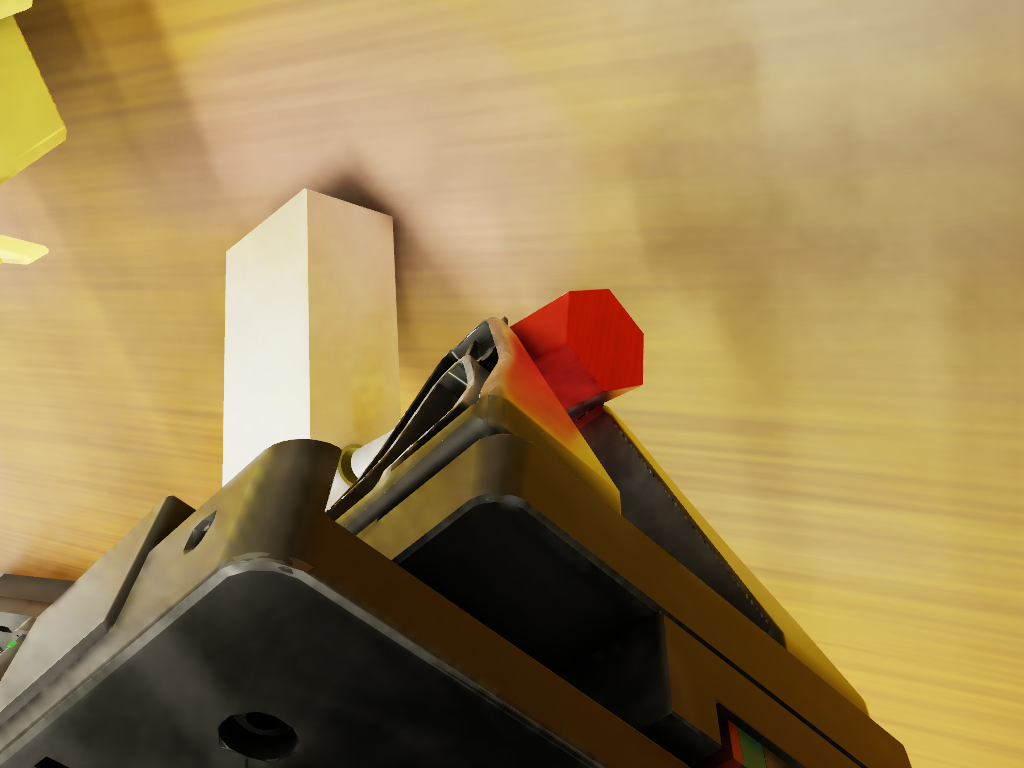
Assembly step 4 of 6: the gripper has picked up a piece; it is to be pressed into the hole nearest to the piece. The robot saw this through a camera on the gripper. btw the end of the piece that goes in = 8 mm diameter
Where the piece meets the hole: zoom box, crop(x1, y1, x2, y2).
crop(300, 430, 400, 530)
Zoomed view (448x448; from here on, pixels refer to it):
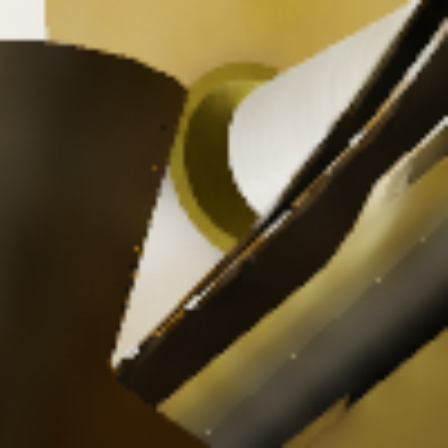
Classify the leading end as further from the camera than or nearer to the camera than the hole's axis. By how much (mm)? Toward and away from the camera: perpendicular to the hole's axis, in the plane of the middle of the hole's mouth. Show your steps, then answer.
Leading end at (282, 164), hole at (256, 162)
Gap along the axis ≈ 2.8 mm
Pushed straight in, it lands at (251, 176)
Its miss has a component of 9.9 px nearer to the camera
Scale that way ≈ 16.24 px/mm
Offset = 9.9 / 16.24 = 0.6 mm
So: nearer, 0.6 mm
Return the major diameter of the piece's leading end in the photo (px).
159 px
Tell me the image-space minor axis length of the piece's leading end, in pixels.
130 px
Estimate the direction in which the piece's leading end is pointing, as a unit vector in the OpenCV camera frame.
[-0.64, 0.34, 0.69]
